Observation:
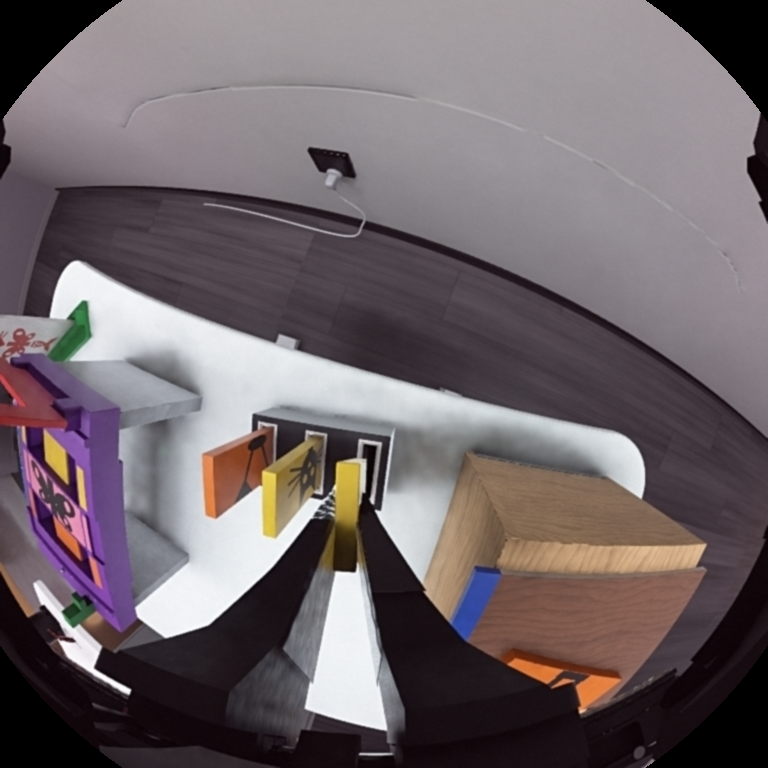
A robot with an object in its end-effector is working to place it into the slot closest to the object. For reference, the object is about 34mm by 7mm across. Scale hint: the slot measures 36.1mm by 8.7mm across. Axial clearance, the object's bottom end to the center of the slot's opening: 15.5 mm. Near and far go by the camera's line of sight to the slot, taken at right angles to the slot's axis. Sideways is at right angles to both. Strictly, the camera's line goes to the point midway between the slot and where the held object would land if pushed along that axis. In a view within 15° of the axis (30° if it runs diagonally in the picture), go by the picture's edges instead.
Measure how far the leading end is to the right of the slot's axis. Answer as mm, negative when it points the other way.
0
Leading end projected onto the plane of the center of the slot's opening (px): (363, 478)

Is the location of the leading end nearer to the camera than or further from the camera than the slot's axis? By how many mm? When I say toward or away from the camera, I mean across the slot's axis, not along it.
Further, 4 mm

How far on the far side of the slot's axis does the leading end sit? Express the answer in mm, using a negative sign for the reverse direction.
4

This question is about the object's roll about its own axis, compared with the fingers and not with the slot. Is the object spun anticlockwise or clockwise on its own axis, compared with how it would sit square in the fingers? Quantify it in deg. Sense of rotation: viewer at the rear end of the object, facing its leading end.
Clockwise, 2 degrees
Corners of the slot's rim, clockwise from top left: (361, 442), (378, 445), (371, 501), (355, 498)
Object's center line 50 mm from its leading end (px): (354, 499)
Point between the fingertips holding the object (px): (350, 505)
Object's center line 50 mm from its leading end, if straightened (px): (338, 530)
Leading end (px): (359, 487)
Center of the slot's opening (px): (366, 472)
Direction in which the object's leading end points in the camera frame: [-0.03, 0.22, 0.98]

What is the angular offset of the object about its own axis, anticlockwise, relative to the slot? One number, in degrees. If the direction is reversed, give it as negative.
5

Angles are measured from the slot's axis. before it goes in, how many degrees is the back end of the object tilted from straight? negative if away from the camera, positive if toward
+19°

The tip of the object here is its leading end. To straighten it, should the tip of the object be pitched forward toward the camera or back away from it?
The tip should be pitched forward toward the camera.
